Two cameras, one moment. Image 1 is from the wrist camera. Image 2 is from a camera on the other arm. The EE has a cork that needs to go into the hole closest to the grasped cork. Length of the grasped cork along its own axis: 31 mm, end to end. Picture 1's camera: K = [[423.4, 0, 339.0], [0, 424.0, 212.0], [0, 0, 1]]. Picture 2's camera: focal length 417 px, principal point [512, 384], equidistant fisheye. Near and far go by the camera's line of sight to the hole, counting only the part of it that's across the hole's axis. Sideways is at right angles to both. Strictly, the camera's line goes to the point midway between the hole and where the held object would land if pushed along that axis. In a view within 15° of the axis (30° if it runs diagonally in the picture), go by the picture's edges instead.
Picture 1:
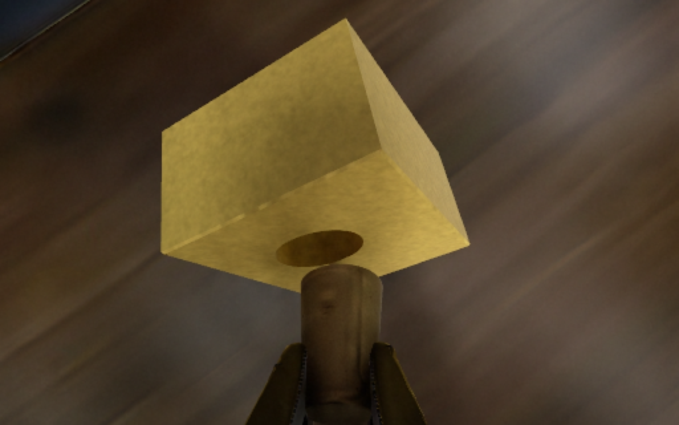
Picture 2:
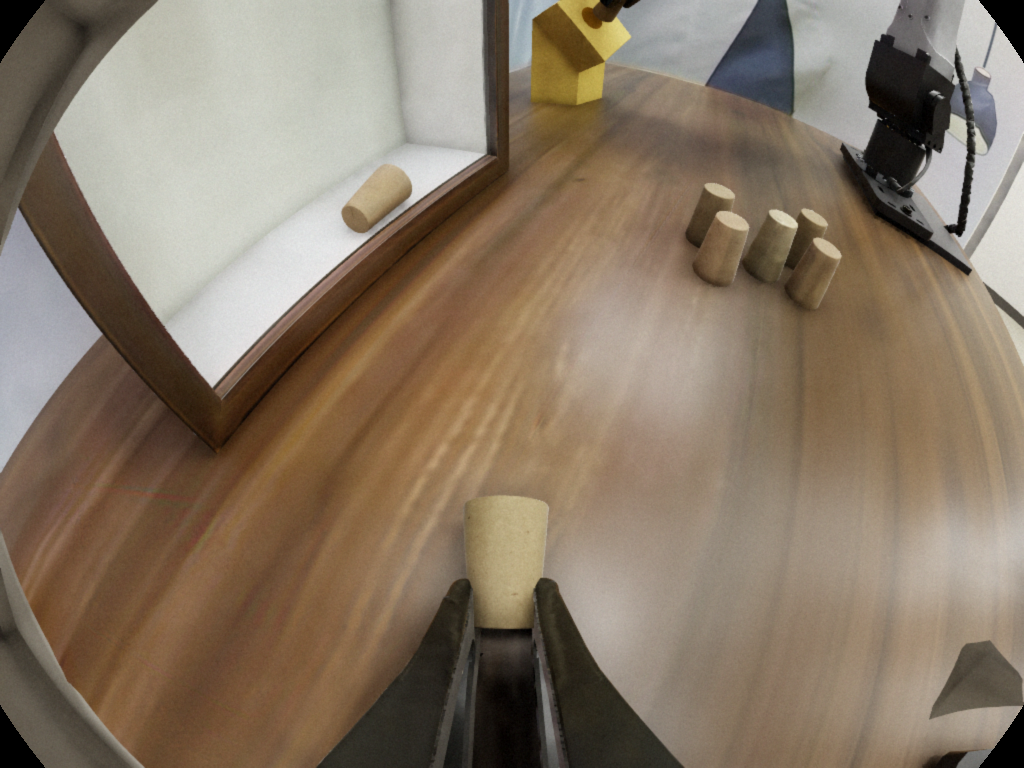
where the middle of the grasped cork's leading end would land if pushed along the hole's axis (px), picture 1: [334, 247]
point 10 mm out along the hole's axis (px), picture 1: [326, 286]
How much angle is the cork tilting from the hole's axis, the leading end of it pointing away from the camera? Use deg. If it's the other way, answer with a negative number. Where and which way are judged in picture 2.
5
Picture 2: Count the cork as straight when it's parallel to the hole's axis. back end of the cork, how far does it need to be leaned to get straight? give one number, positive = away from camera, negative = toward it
+5°
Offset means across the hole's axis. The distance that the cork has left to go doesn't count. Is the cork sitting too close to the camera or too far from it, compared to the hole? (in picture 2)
Too far
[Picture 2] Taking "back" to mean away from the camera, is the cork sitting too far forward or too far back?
too far back
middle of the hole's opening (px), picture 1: [319, 250]
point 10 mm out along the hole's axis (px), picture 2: [599, 14]
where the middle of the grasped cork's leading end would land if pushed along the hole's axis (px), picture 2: [595, 18]
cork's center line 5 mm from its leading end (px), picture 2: [605, 11]
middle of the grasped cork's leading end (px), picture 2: [603, 14]
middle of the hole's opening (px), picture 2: [592, 17]
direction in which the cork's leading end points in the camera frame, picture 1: [0.02, -0.75, 0.66]
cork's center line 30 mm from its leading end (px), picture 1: [338, 410]
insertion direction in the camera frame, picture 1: [-0.18, -0.88, 0.44]
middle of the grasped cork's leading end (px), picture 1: [341, 286]
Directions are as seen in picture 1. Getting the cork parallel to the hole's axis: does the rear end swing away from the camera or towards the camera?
away
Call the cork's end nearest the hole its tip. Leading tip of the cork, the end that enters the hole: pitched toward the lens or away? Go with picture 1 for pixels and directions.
Away
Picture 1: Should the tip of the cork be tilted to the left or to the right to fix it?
The tip should be tilted to the left.
